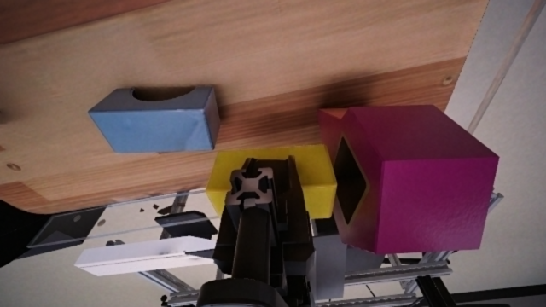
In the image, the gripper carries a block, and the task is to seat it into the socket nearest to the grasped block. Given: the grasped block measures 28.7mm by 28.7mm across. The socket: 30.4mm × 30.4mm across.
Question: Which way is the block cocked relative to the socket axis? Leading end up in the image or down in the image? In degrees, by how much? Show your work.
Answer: Leading end at (329, 180)
50 mm back along its center line: (237, 185)
If it were straight, that would be at (234, 184)
The difference has a component of 1.3 px down in the image
At about 1.88 px/mm, that's 1.3 / 1.88 = 0.7 mm
Its rear end leans asin(0.7 / 50) = 1° that way, so its leading end points up in the image
Final answer: 1 degree up
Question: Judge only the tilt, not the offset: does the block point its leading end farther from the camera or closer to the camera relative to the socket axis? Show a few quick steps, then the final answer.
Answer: If it were straight, the block would be seen about 73° from end-on
It's seen about 79° from end-on
Its rear end leans 79 - 73 = 6° farther from the camera, so its leading end points closer to the camera
Final answer: Closer
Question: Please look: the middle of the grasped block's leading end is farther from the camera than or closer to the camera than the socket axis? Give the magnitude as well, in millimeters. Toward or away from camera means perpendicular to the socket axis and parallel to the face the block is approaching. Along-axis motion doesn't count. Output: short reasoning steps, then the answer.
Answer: Leading end at (329, 180), socket at (344, 180)
Gap along the axis ≈ 3.7 mm
Pushed straight in, it lands at (336, 180)
Its miss has a component of 8.7 px farther from the camera
Scale that way ≈ 0.7 px/mm
Offset = 8.7 / 0.7 = 12.4 mm
Final answer: 12.4 mm farther
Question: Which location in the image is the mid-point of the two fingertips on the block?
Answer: (275, 184)
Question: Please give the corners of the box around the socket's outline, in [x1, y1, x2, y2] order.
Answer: [330, 135, 367, 226]
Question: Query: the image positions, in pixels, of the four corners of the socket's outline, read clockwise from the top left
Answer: (342, 135), (367, 185), (347, 226), (330, 177)
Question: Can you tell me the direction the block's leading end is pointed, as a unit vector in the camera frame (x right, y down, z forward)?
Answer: [1.00, -0.06, -0.08]
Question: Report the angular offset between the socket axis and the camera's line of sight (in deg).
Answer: 69
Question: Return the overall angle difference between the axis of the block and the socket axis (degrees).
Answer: 6
